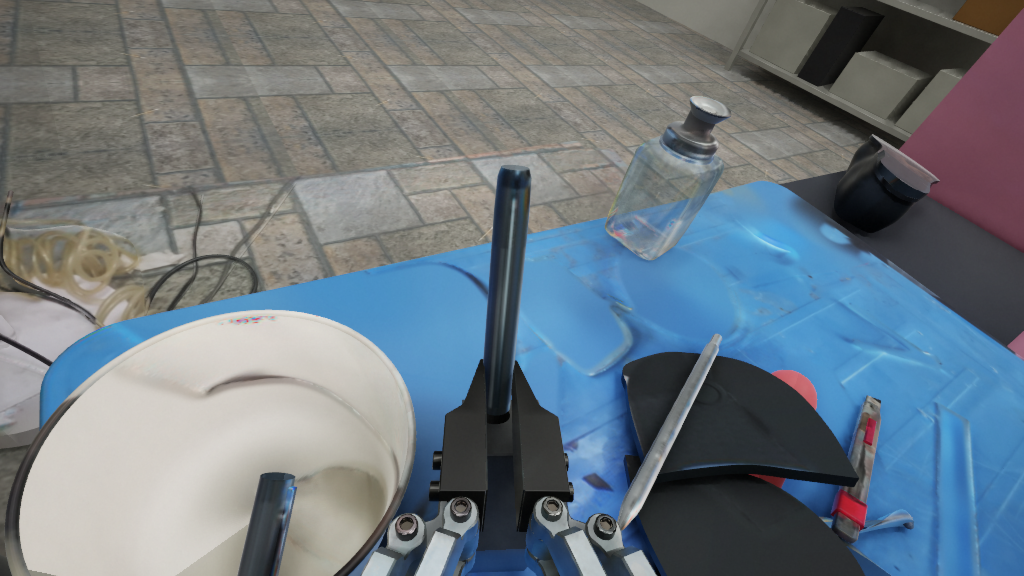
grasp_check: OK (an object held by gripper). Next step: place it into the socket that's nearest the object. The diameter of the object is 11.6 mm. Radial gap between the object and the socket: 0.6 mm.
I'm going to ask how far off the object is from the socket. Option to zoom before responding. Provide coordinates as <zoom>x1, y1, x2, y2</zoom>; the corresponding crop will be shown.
<zoom>410, 290, 580, 460</zoom>
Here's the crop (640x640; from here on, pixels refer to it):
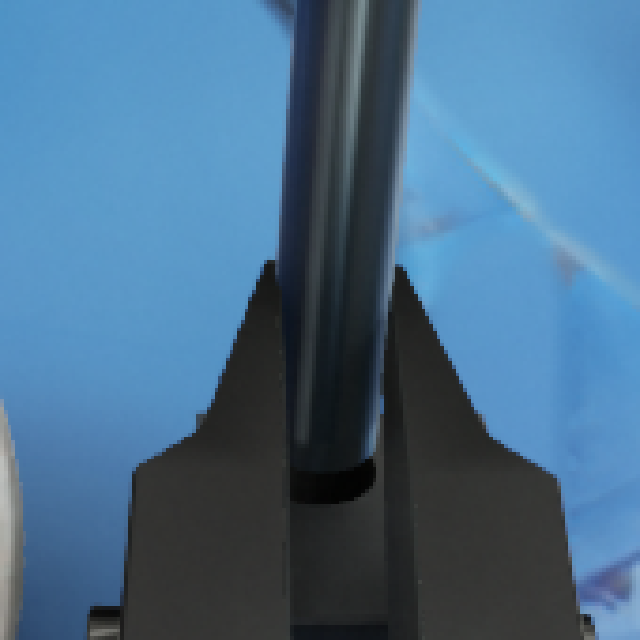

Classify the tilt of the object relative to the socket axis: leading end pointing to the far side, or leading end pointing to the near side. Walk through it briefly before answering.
If it were straight, the object would be seen about 57° from end-on
It's seen about 51° from end-on
Its back end leans 57 - 51 = 6° to the near side, so its leading end points to the far side
Answer: far side

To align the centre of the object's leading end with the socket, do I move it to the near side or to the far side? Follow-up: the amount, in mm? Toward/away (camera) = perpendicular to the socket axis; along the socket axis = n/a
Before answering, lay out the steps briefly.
Leading end at (320, 434), socket at (315, 468)
Gap along the axis ≈ 5.5 mm
Pushed straight in, it lands at (317, 480)
Its miss has a component of 11.9 px to the near side
Scale that way ≈ 5.56 px/mm
Offset = 11.9 / 5.56 = 2.1 mm
Answer: far side, 2.1 mm
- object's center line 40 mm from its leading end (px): (350, 89)
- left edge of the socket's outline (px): (253, 463)
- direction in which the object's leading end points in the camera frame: [-0.08, 0.90, 0.42]
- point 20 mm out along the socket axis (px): (329, 297)
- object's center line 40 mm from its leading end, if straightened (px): (350, 70)
